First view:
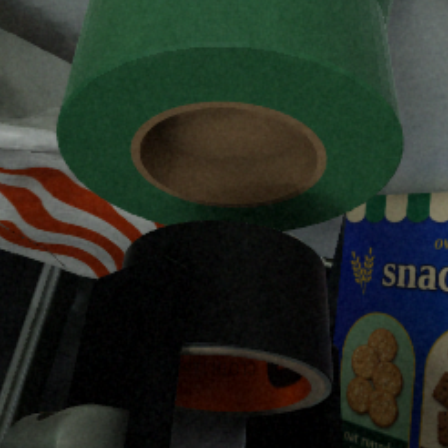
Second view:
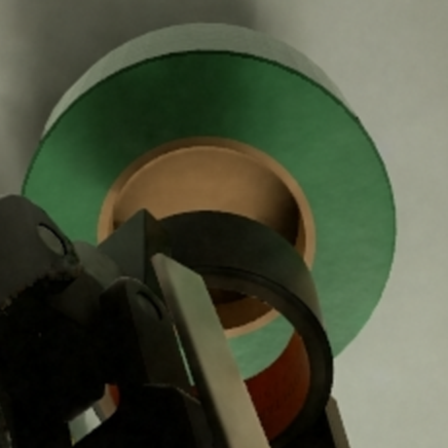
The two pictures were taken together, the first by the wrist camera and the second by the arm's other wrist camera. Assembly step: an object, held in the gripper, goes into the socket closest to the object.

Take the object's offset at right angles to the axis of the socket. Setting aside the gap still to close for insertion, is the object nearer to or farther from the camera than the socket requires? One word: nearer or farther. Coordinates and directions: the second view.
farther

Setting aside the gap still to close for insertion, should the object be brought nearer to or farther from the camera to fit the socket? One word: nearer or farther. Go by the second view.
nearer

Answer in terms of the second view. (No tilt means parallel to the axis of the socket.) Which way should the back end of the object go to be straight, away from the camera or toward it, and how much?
Toward the camera, 4 degrees.
